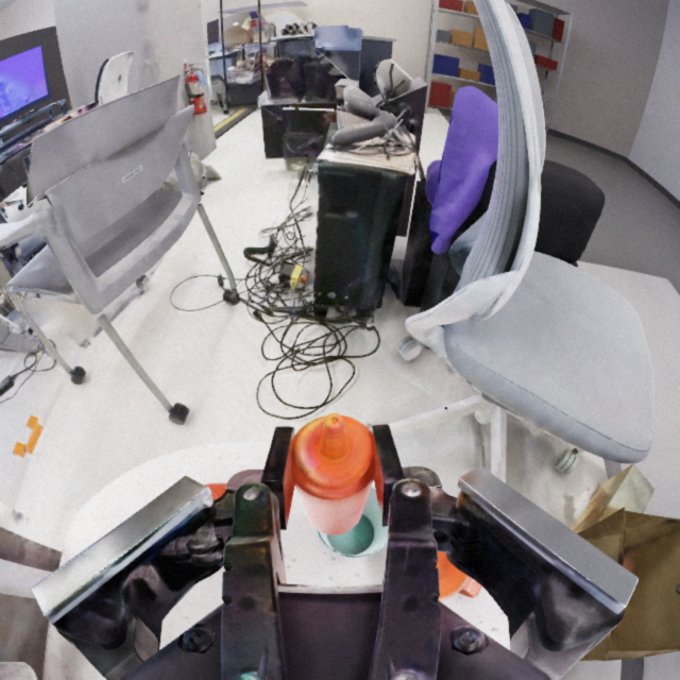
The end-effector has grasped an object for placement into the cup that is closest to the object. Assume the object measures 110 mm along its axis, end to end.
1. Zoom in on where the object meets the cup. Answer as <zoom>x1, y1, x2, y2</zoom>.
<zoom>230, 390, 430, 590</zoom>
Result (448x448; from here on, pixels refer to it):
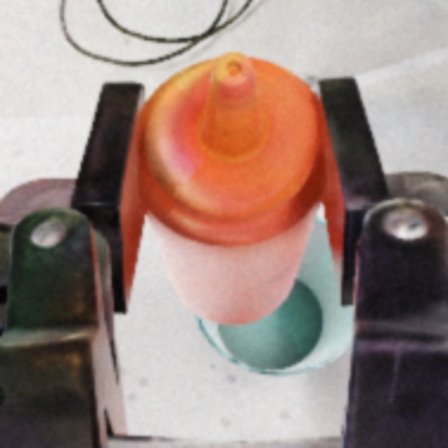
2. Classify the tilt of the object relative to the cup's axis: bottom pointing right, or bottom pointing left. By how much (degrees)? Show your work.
Bottom at (232, 264)
50 mm back along its center line: (237, 224)
If it were straight, that would be at (233, 212)
The difference has a component of 4.2 px right
At about 4.85 px/mm, that's 4.2 / 4.85 = 0.9 mm
Its back end leans asin(0.9 / 50) = 1° that way, so its bottom points left
=> left, 1 degree
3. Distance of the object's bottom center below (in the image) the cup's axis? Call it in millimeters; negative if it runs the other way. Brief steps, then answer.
Bottom at (232, 264), cup at (281, 291)
Gap along the axis ≈ 4.7 mm
Pushed straight in, it lands at (232, 267)
Its miss has a component of 23.5 px up in the image
Scale that way ≈ 3.5 px/mm
Offset = 23.5 / 3.5 = 6.7 mm
=> -6.7
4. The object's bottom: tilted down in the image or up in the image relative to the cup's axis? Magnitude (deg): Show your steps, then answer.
Bottom at (232, 264)
50 mm back along its center line: (237, 224)
If it were straight, that would be at (233, 212)
The difference has a component of 11.7 px down in the image
At about 4.55 px/mm, that's 11.7 / 4.55 = 2.6 mm
Its back end leans asin(2.6 / 50) = 3° that way, so its bottom points up in the image
=> up, 3 degrees
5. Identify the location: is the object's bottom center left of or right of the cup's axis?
left
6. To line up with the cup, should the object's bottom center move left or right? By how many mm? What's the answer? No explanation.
right, 13.2 mm
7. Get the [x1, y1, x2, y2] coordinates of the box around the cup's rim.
[195, 213, 367, 371]
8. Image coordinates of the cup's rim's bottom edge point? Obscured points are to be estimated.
(283, 374)
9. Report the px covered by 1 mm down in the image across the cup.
3.5
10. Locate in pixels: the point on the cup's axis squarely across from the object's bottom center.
(283, 288)
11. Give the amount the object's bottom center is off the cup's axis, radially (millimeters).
14.8 mm
